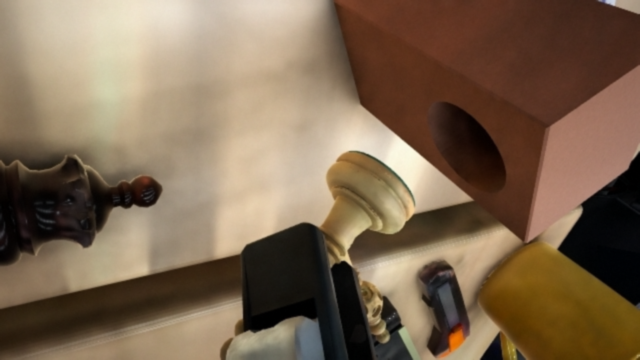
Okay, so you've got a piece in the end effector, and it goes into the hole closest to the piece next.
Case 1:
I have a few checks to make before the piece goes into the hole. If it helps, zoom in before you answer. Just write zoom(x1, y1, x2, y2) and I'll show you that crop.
zoom(260, 0, 610, 350)
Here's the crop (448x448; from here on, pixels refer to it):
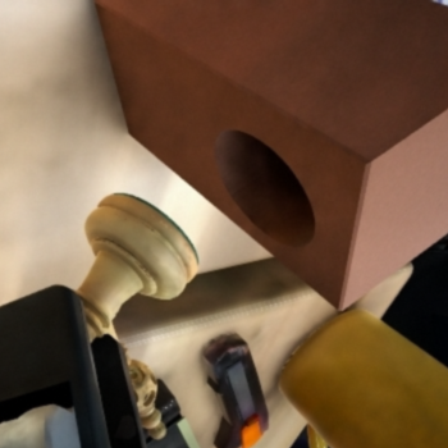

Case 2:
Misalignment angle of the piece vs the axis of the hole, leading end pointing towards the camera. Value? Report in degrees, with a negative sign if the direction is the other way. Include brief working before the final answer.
If it were straight, the piece would be seen about 75° from end-on
It's seen about 67° from end-on
Its tail end leans 75 - 67 = 8° towards the camera, so its leading end points away from the camera
=> -8

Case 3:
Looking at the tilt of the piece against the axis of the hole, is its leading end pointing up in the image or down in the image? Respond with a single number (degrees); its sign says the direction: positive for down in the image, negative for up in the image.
-15

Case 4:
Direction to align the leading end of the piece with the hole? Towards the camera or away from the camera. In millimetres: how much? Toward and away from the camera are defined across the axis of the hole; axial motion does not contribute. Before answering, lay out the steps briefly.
Leading end at (151, 232), hole at (260, 188)
Gap along the axis ≈ 19.9 mm
Pushed straight in, it lands at (215, 189)
Its miss has a component of 36.8 px away from the camera
Scale that way ≈ 1.86 px/mm
Offset = 36.8 / 1.86 = 19.8 mm
=> 19.8 mm towards
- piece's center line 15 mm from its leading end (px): (113, 277)
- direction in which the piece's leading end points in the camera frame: [0.64, -0.70, 0.31]
